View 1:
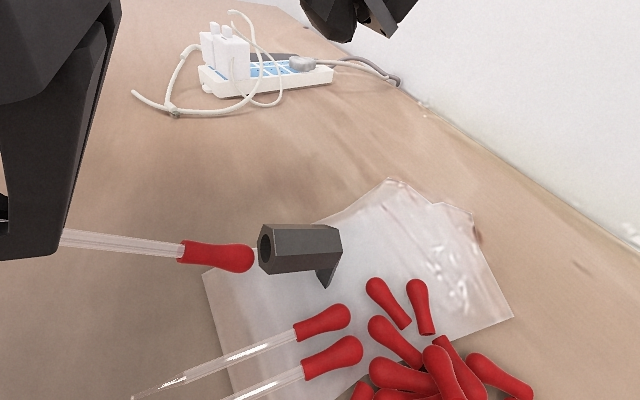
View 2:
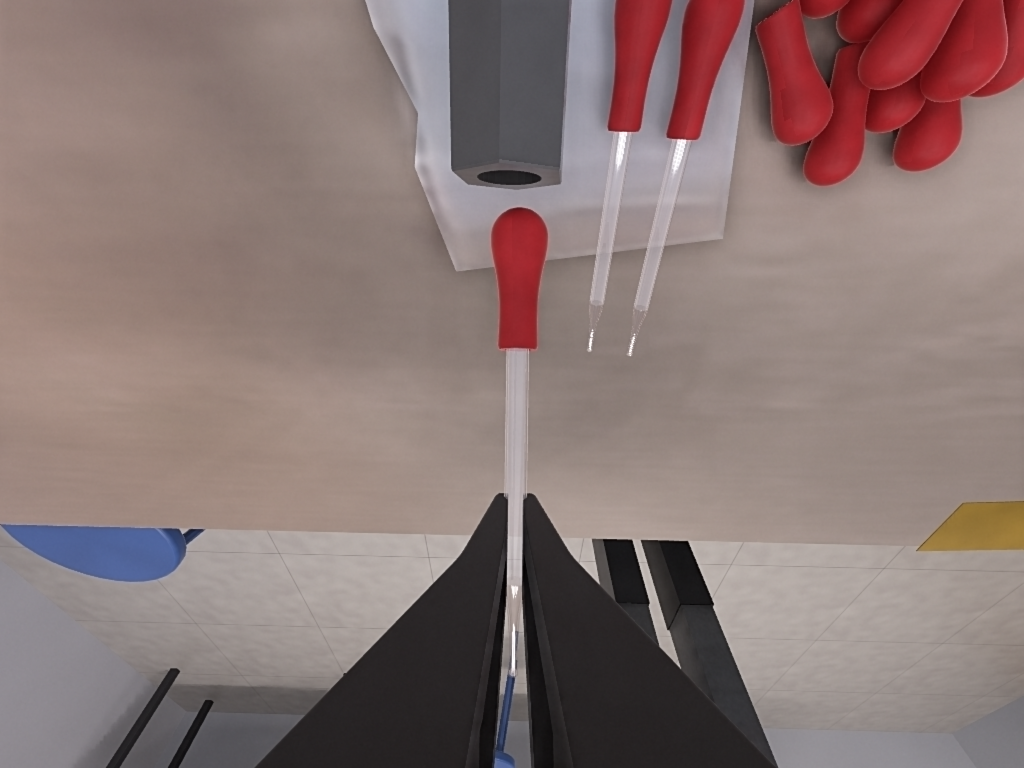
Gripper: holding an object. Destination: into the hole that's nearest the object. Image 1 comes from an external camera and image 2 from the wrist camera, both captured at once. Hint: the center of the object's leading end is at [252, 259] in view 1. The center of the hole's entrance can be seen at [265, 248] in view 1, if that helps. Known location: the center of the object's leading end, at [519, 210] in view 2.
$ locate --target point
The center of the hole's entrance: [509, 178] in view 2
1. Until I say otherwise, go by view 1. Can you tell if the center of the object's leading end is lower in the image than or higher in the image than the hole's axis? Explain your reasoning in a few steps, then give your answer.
Leading end at [252, 259], hole at [265, 248]
Gap along the axis ≈ 6.5 mm
Pushed straight in, it lands at [263, 259]
Its miss has a component of 10.4 px down in the image
Scale that way ≈ 1.8 px/mm
Offset = 10.4 / 1.8 = 5.8 mm
Answer: lower
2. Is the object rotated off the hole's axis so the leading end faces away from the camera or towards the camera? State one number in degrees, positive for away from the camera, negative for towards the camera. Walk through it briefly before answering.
If it were straight, the object would be seen about 71° from end-on
It's seen about 56° from end-on
Its rear end leans 71 - 56 = 15° towards the camera, so its leading end points away from the camera
Answer: 15
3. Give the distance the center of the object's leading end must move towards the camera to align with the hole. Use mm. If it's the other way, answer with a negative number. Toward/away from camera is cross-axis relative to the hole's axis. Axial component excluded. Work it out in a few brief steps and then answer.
View 1: leading end at [252, 259], hole at [265, 248]
View 2: leading end at [519, 210], hole at [509, 178]
Let g be the gap along the axis, d the offset away from view 1's camera, and s the offset downward in view 1
s ≈ 5.8 mm
In view 1 it looks 7.2 mm out along the axis: 0.93 g + 0.37 d - 0.01 s = 7.2
In view 2 it looks 3.0 mm across the axis (right is positive): -0.55 d + 0.83 s = 3.0
Solving: g = 6.5 mm, d = 3.3 mm
Answer: 3.3
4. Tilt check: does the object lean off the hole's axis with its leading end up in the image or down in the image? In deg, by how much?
10 deg down
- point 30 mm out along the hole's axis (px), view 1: [207, 251]
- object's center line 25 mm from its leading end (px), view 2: [518, 302]
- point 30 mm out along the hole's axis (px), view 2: [506, 301]
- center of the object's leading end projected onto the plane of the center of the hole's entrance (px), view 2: [520, 183]
